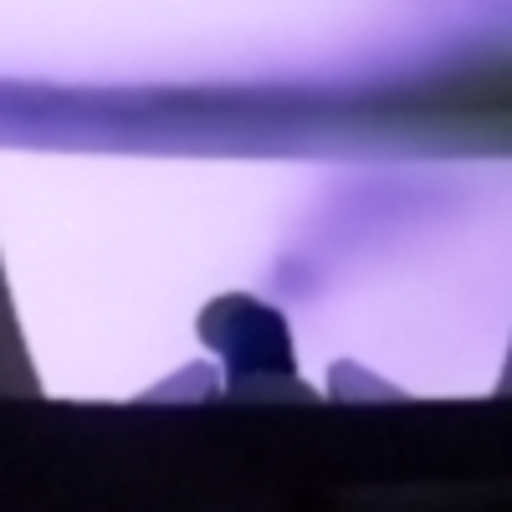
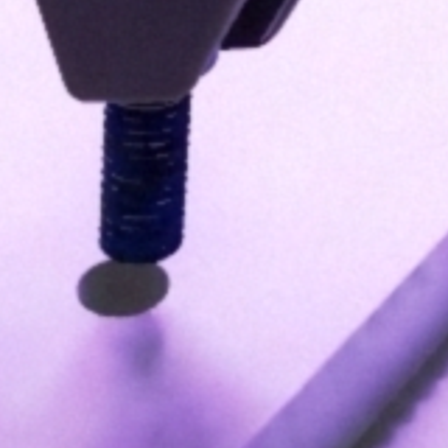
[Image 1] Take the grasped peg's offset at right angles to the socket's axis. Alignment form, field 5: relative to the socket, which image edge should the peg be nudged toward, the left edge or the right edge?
Left edge
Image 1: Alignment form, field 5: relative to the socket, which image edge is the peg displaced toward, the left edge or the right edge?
Right edge
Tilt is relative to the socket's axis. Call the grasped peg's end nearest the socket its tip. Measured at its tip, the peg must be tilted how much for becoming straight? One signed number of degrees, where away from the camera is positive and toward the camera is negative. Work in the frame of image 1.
-3.8°
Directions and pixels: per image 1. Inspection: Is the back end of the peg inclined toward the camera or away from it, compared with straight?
The back end is inclined 3.8° toward the camera.
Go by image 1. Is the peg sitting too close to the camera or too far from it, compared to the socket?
Too close
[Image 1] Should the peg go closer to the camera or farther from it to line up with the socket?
Farther
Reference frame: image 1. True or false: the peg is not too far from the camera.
True
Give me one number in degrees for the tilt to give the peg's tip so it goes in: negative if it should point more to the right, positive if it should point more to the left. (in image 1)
+3.9°
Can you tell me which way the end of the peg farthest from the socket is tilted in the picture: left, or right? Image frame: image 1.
Left
